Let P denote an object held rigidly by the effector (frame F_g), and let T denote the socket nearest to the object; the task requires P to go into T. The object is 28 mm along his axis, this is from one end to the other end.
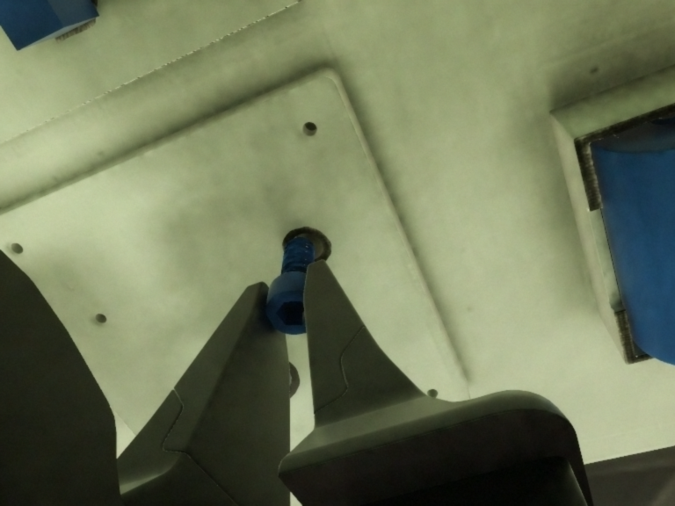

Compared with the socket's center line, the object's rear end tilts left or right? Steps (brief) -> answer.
Leading end at [299, 249]
20 mm back along its center line: [295, 293]
If it were straight, that would be at [288, 292]
The difference has a component of 6.6 px right
At about 4.32 px/mm, that's 6.6 / 4.32 = 1.5 mm
Its rear end leans asin(1.5 / 20) = 4° that way, so its leading end points left
Final answer: Right
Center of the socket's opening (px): [306, 247]
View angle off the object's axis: 31°
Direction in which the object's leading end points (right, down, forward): [-0.01, -0.51, 0.86]
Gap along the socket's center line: 1.4 mm
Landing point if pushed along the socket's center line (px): [300, 246]
